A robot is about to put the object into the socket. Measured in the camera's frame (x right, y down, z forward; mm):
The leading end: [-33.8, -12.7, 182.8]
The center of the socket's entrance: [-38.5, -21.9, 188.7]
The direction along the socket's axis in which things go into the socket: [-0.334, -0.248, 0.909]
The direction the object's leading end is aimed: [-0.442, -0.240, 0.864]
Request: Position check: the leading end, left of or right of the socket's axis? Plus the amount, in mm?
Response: 1.7 mm right

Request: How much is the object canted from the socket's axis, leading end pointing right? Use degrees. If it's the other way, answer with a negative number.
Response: -7

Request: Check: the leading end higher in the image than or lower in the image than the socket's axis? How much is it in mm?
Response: 7.3 mm lower
